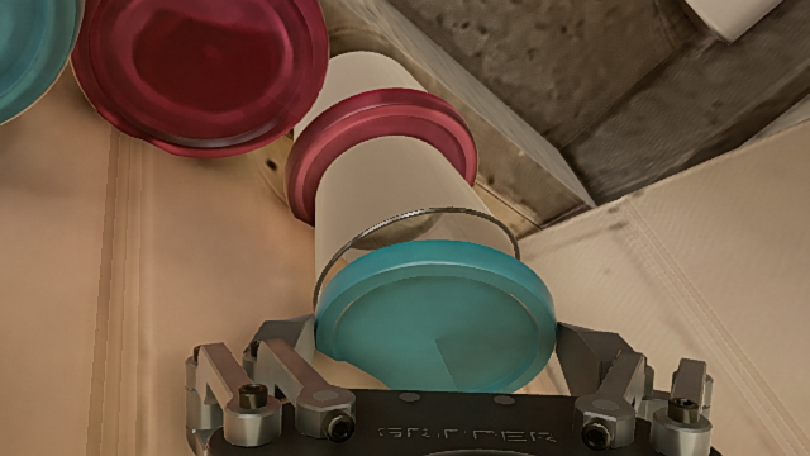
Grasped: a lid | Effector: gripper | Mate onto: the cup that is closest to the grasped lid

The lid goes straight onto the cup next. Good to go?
Not yet. Tilt the lid's tail end 14.8° right and 5.8° farther from the camera, pivoting on its leading end. Then slide it straight on.
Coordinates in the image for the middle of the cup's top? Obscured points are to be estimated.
[420, 289]
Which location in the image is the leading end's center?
[434, 325]
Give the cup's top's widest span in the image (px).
216 px
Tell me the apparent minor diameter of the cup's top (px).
133 px
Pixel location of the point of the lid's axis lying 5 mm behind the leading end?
[434, 336]
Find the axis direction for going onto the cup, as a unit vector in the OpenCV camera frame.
[-0.26, -0.68, 0.68]
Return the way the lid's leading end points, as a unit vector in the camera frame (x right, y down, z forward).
[0.01, -0.68, 0.73]
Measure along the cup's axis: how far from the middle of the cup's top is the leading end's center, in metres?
0.0160 m
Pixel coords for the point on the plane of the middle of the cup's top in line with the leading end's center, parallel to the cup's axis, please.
[421, 289]
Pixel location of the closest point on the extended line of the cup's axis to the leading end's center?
[433, 324]
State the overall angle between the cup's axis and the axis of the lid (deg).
15.9°
